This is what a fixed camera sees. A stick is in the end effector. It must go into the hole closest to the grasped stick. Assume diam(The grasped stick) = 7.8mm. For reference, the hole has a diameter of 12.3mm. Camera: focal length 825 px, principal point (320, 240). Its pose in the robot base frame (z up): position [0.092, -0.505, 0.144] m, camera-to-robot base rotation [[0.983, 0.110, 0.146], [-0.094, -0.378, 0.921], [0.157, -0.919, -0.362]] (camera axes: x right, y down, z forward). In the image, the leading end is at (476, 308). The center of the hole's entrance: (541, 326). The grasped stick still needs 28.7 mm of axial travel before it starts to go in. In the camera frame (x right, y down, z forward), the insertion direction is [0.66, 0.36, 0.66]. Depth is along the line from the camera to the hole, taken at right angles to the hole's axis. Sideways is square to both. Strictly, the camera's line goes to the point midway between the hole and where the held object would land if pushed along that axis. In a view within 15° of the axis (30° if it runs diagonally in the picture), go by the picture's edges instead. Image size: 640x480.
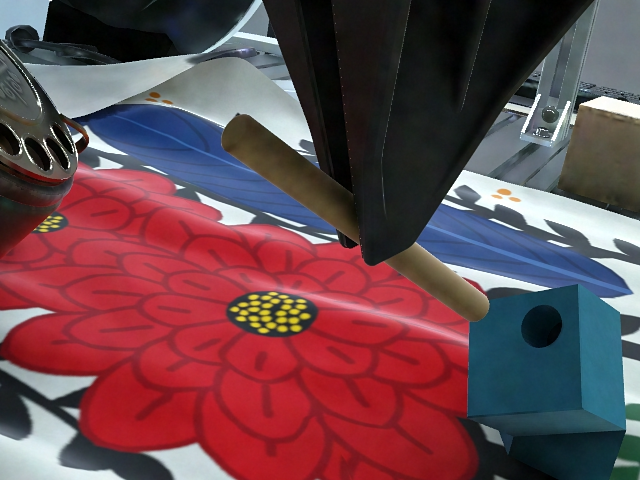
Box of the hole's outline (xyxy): [521, 304, 562, 348]
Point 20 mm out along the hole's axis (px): (503, 303)
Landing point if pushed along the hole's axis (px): (532, 339)
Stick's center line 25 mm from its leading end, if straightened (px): (418, 275)

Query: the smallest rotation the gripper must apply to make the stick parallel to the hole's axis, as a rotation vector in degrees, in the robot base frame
[2, -4, -1]

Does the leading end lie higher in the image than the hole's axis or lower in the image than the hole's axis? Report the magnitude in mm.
4.4 mm lower

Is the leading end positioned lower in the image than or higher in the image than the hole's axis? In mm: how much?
4.4 mm lower

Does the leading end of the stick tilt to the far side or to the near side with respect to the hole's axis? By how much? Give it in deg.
0.7° to the far side

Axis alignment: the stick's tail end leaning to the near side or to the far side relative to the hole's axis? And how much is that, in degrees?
0.7° to the near side

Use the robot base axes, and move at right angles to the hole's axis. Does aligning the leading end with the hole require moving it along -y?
No

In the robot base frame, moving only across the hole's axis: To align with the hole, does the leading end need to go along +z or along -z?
+z
